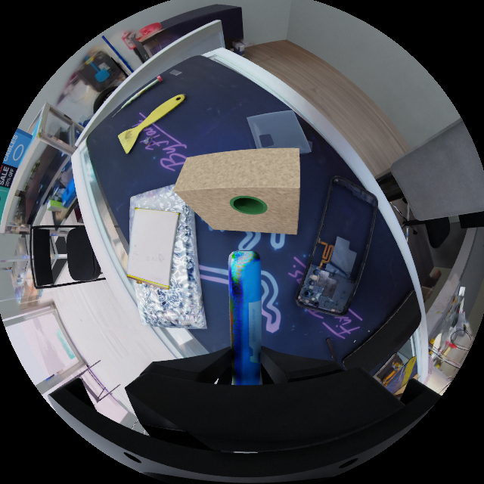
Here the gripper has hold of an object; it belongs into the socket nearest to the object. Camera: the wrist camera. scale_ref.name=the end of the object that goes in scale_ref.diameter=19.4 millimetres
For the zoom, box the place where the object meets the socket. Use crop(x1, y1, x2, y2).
crop(130, 170, 350, 390)
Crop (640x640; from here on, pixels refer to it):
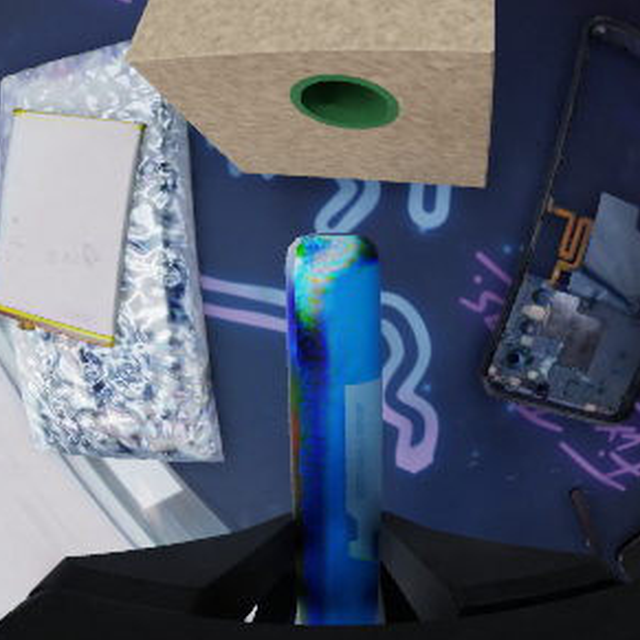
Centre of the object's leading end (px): (332, 233)
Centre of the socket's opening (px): (344, 104)
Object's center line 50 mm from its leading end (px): (335, 464)
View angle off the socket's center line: 62 deg
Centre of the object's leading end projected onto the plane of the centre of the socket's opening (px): (353, 105)
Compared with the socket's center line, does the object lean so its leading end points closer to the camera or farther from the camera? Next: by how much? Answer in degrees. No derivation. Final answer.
Closer, 11 deg
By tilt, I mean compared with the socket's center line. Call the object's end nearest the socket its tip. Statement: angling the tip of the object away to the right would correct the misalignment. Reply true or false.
true
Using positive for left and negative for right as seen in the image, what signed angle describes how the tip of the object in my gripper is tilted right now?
10°
